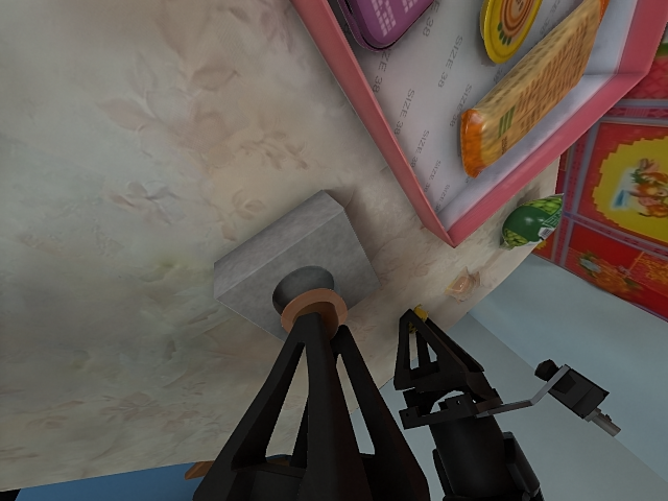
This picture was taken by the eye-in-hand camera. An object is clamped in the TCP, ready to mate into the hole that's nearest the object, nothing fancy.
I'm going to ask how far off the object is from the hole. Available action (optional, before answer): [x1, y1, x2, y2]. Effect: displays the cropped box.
[230, 210, 390, 370]
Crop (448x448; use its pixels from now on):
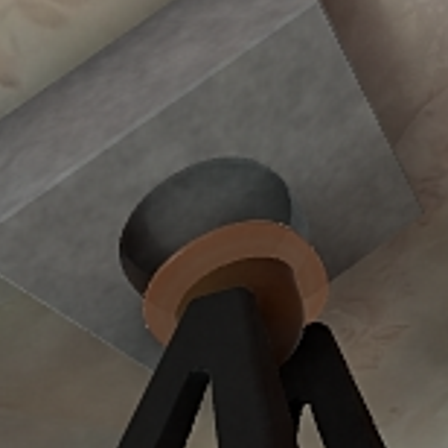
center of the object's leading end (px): (245, 295)
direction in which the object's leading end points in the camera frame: [-0.37, -0.57, 0.73]
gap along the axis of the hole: 8 mm
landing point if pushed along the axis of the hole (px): (233, 271)
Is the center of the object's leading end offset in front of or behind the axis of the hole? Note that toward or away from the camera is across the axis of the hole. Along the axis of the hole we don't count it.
behind
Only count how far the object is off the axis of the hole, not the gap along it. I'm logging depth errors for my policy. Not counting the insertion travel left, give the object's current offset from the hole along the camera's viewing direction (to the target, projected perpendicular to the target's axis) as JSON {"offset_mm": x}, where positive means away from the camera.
{"offset_mm": 9}
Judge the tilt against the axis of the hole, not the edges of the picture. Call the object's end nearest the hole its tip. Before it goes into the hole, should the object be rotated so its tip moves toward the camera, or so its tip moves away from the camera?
It should be rotated so its tip moves away from the camera.
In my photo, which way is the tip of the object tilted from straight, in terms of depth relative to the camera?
Toward the camera
